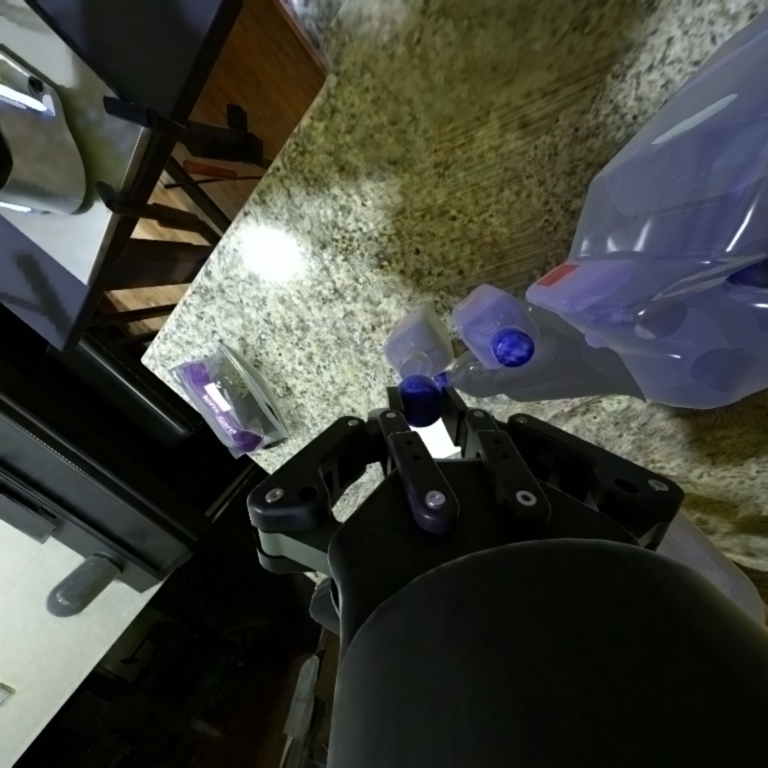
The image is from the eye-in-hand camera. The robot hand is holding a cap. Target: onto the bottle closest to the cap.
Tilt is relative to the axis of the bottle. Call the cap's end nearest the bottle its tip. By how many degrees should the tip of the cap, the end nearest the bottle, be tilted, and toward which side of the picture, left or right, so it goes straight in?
11° to the right
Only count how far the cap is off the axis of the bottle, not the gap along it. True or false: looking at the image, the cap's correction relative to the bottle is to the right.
False
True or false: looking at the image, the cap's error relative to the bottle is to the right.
True
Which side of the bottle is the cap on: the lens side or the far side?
the lens side
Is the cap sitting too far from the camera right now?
No
